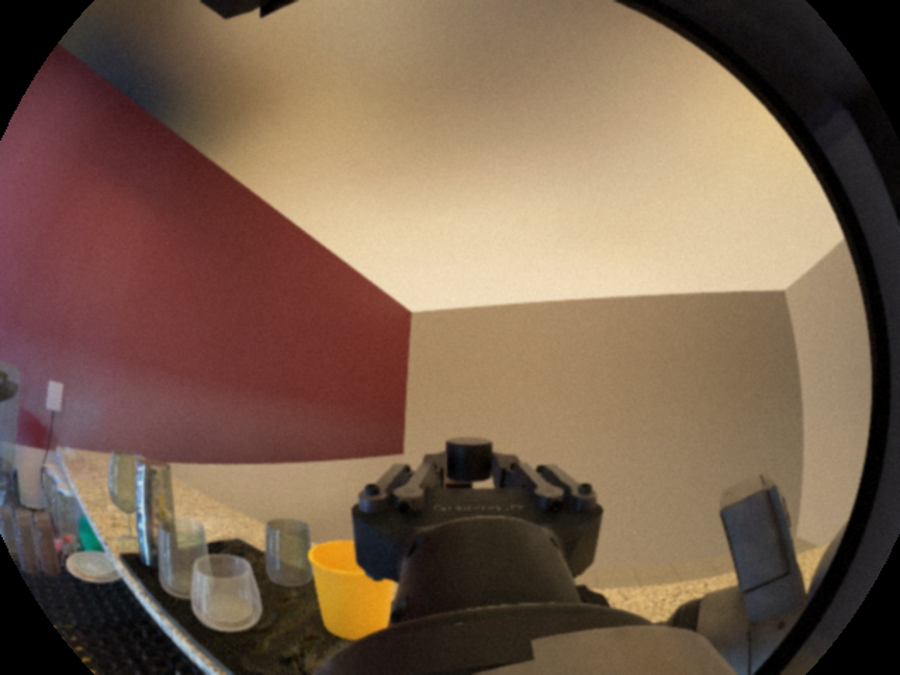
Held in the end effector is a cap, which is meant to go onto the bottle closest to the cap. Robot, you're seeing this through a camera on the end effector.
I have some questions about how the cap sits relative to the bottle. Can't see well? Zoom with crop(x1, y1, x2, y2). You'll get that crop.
crop(380, 370, 530, 520)
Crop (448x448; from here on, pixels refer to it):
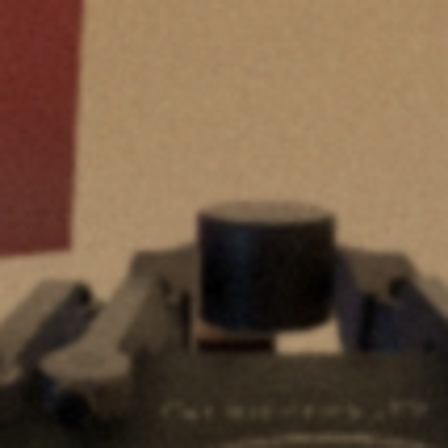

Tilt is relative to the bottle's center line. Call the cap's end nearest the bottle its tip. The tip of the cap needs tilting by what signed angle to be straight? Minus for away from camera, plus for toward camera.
+8°

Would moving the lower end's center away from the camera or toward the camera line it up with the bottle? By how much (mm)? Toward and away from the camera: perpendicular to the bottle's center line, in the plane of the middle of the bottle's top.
Hard to tell from this view: somewhere between 2.0 mm away and 28.0 mm away. I'd look again from closer, or from another side.

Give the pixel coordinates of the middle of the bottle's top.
(217, 331)

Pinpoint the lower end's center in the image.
(264, 314)

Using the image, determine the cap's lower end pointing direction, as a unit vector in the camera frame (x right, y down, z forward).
[-0.02, 0.99, -0.13]

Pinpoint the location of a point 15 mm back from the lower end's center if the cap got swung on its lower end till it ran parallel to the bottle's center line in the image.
(266, 249)

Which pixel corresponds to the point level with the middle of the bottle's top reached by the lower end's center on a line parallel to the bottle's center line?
(263, 340)

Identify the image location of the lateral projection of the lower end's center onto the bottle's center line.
(218, 306)

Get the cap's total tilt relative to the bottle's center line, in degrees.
8

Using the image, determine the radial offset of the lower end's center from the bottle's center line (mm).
15.2
